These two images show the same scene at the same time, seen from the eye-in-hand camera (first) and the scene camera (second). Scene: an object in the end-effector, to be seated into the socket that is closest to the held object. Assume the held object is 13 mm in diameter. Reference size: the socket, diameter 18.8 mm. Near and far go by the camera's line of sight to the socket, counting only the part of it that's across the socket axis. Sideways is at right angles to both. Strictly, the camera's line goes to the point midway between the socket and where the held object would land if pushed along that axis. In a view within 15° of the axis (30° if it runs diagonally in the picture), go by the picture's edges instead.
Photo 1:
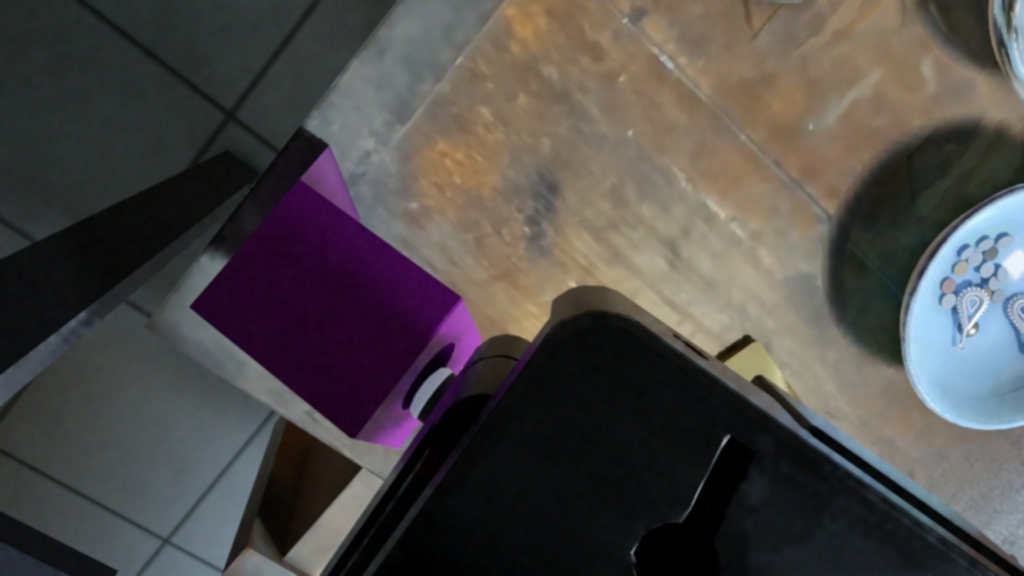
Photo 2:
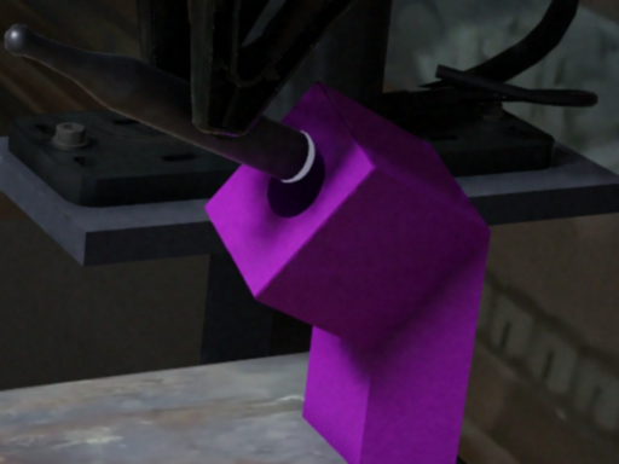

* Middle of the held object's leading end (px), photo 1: [422, 386]
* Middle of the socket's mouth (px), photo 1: [428, 376]
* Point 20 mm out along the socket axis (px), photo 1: [498, 429]
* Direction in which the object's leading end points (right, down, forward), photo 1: [-0.80, -0.59, 0.13]
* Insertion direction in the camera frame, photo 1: [-0.80, -0.57, 0.20]
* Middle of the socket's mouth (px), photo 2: [296, 181]
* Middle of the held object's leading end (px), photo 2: [300, 159]
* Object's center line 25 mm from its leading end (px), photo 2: [225, 127]
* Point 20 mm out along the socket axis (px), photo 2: [240, 152]
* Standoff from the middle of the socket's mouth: 1.3 mm
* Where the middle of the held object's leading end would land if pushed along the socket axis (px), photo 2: [304, 161]
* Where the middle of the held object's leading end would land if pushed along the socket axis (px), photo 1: [418, 382]
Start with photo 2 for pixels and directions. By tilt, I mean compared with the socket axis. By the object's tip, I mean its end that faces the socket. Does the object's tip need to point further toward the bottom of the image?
Yes
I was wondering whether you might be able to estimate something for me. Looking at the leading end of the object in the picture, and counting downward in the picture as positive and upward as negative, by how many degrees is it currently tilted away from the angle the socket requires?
-4°
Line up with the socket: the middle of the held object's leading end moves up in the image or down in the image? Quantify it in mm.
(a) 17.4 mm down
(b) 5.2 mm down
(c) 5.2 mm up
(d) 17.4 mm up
b
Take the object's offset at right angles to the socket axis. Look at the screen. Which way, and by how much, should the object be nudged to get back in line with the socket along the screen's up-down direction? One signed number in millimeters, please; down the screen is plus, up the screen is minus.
+5.2 mm
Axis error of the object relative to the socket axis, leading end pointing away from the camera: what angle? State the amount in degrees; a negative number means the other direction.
-1
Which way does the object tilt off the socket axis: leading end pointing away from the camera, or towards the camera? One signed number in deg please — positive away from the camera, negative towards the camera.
-1
